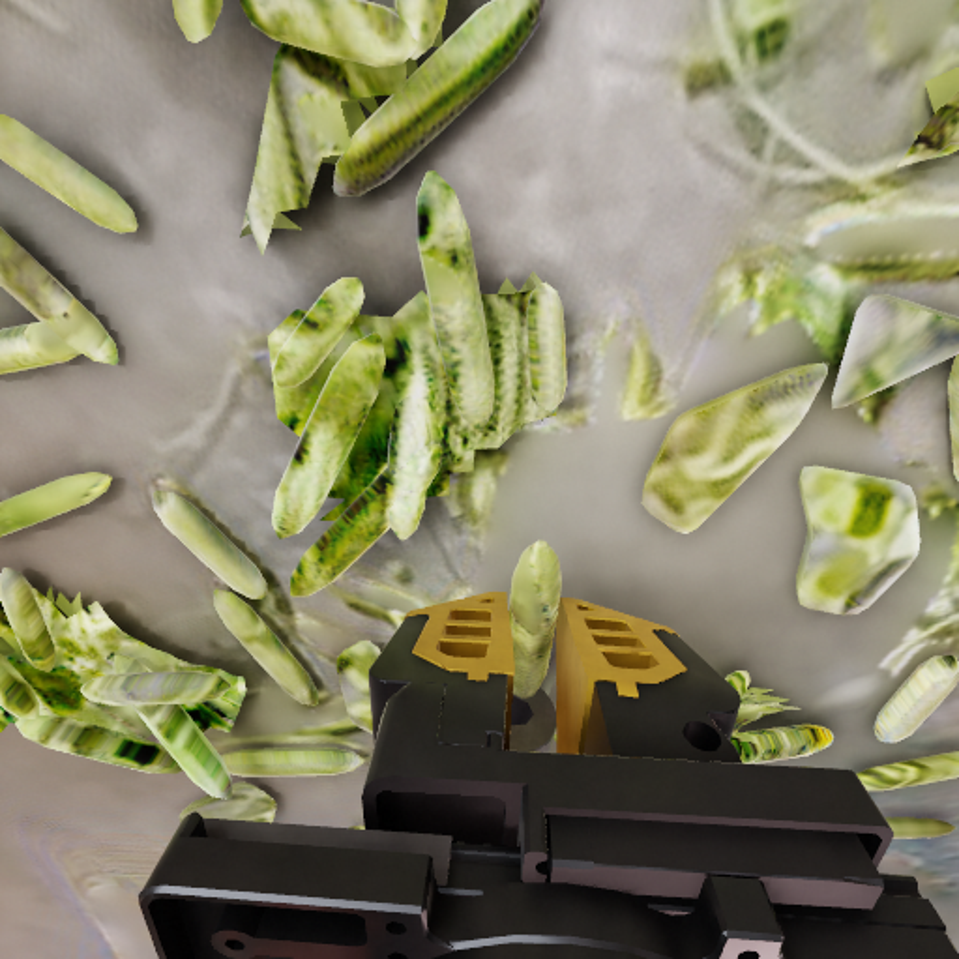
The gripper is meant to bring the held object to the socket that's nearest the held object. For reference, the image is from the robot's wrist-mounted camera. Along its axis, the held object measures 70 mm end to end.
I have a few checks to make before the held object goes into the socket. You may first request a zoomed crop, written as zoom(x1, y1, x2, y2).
zoom(460, 570, 650, 760)
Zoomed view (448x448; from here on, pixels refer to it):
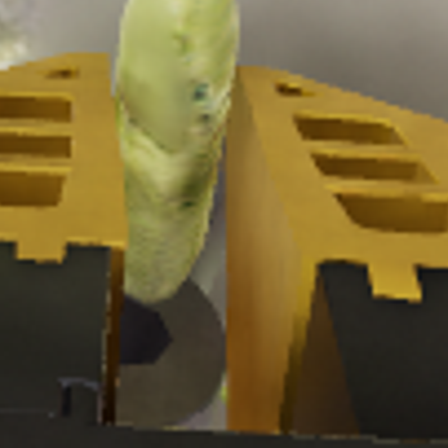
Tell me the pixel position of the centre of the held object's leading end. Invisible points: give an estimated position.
[145, 296]
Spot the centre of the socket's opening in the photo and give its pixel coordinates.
[118, 329]
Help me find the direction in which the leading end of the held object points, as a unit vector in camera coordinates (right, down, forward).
[-0.03, 0.81, 0.59]
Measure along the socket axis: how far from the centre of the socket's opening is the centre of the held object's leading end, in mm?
1.3 mm
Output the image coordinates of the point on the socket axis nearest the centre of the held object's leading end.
[120, 323]
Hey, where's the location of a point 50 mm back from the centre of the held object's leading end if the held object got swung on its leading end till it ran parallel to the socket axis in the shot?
[213, 14]
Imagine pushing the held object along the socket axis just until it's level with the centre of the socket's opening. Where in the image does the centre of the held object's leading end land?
[143, 303]
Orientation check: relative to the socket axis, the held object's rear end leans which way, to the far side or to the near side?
Near side
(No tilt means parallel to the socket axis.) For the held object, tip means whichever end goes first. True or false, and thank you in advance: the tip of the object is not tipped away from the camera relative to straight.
False
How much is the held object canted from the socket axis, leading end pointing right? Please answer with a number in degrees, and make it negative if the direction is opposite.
+4
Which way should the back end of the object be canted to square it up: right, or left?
It should be canted right.
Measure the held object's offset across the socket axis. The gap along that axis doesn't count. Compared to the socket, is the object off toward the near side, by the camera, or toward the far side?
Toward the far side, 5.7 mm.
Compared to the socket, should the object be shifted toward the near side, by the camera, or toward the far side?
Toward the near side, 5.7 mm.
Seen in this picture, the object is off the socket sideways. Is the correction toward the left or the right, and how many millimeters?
Toward the left, 2.5 mm
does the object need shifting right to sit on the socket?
no
